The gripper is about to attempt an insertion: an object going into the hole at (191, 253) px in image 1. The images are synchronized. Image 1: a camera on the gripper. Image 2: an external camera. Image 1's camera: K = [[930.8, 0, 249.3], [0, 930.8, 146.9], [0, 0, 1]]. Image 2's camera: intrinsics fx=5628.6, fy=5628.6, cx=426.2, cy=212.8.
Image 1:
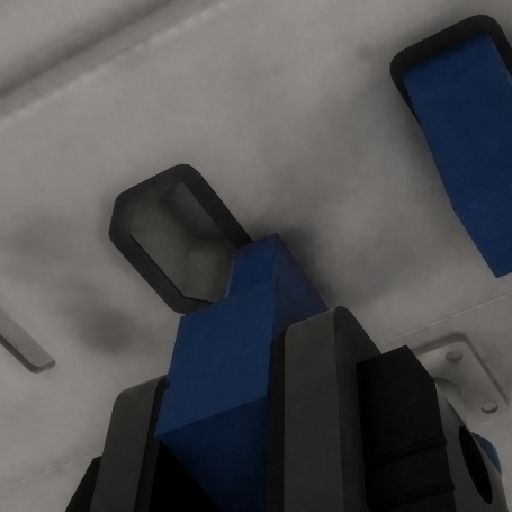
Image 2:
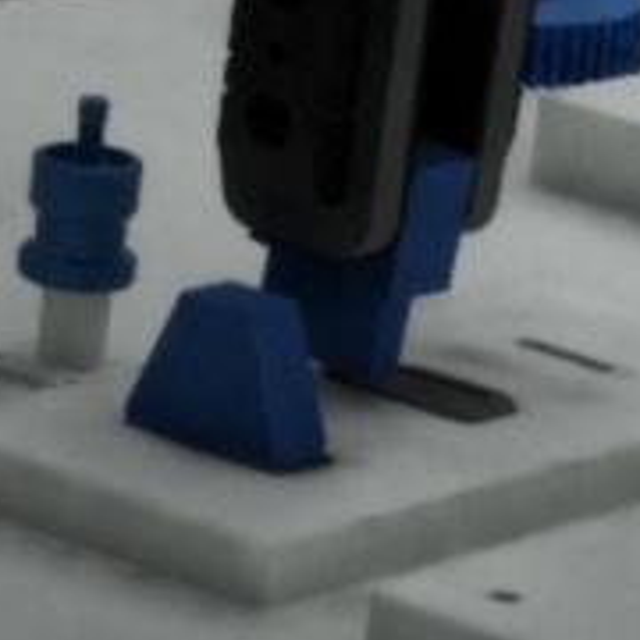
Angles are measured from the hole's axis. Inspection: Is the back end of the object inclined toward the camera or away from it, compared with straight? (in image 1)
The back end is inclined 4° toward the camera.

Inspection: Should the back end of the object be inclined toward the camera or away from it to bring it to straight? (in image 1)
The back end should be inclined 4° away from the camera.

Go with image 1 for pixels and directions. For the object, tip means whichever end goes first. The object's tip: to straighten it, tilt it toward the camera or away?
Toward, by 4°.

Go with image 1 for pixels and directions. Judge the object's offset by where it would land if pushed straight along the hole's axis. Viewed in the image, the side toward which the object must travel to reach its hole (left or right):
Left

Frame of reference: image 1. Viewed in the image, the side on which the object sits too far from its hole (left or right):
Right

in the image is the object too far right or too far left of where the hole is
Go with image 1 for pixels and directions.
too far right

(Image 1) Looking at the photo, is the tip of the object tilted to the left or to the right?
To the right.

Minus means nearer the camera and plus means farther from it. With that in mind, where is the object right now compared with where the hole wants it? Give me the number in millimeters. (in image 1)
+3.7 mm

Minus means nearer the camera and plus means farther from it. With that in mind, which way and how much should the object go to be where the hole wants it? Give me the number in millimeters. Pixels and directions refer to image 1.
-3.7 mm

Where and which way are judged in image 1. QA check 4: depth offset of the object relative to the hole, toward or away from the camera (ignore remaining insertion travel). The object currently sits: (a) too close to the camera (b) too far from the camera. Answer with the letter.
b
